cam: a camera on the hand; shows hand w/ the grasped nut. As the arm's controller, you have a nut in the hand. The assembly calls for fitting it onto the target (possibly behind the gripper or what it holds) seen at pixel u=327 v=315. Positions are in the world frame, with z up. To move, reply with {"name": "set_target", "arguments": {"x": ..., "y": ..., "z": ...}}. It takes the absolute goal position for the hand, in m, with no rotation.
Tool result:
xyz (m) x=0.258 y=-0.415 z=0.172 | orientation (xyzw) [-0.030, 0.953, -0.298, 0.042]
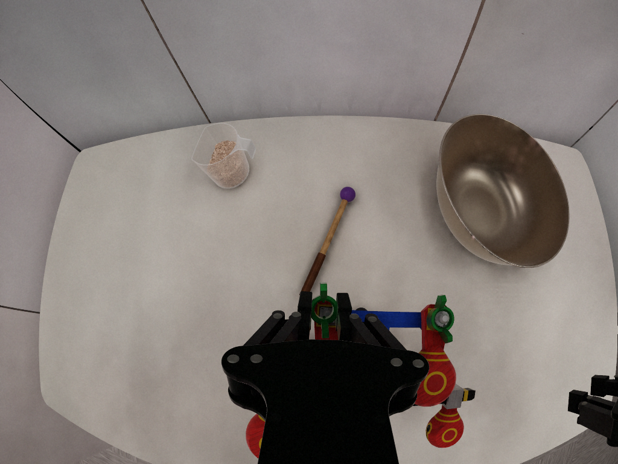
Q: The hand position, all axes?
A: x=0.258 y=-0.415 z=0.172
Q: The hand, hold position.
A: {"name": "set_target", "arguments": {"x": 0.258, "y": -0.415, "z": 0.172}}
